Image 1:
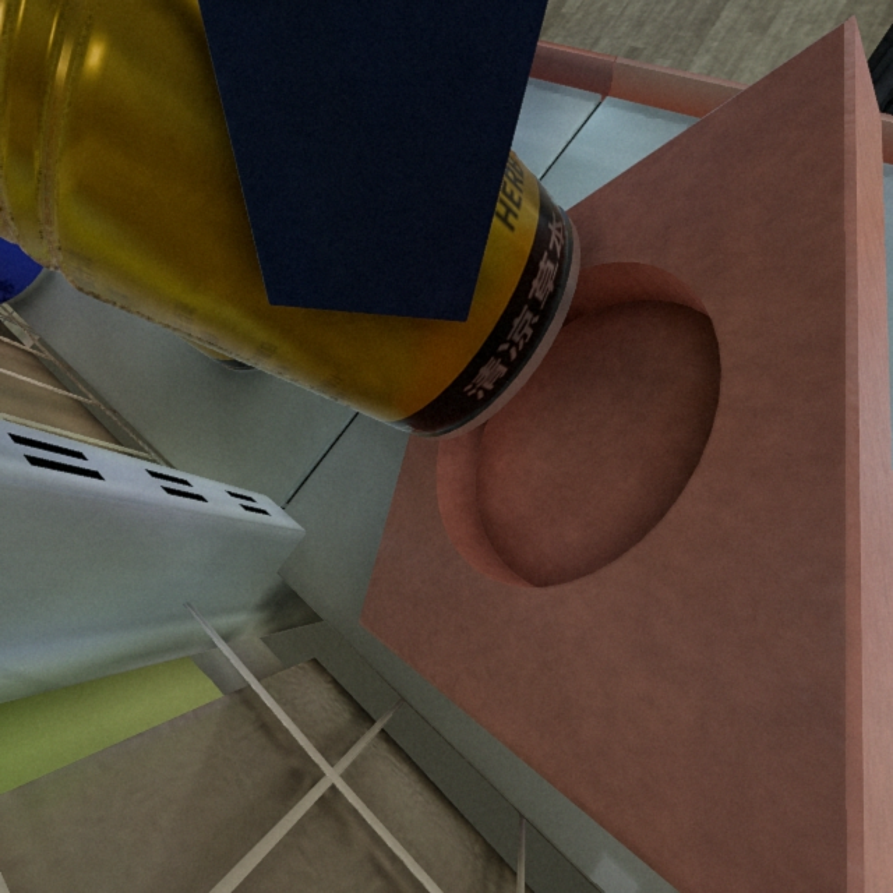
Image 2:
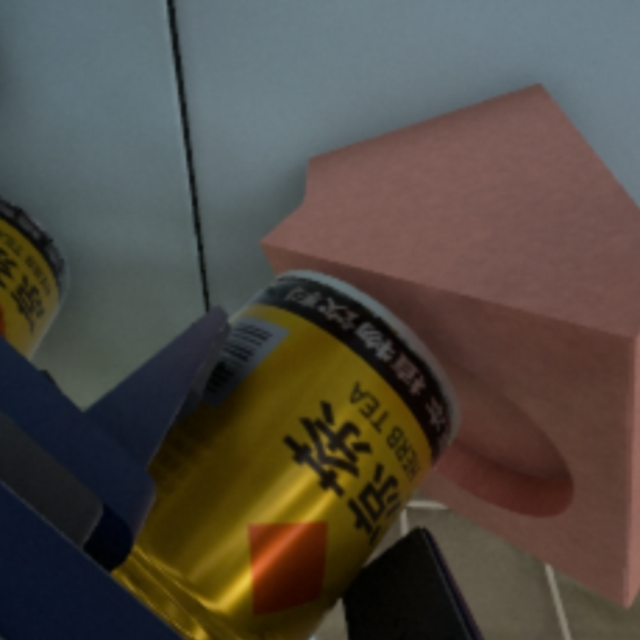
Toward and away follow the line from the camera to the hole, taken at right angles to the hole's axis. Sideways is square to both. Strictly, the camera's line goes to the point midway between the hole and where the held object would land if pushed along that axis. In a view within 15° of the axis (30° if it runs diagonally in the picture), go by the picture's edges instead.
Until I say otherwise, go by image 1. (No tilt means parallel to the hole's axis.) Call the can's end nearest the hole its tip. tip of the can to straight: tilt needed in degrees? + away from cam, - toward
-2°
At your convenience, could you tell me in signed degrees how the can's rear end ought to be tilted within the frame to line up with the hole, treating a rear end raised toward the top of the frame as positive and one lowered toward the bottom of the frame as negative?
-2°
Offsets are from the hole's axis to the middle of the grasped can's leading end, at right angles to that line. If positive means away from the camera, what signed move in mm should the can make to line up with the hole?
-32.8 mm
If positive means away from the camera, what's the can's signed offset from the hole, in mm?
+32.8 mm
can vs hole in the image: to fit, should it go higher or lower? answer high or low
low
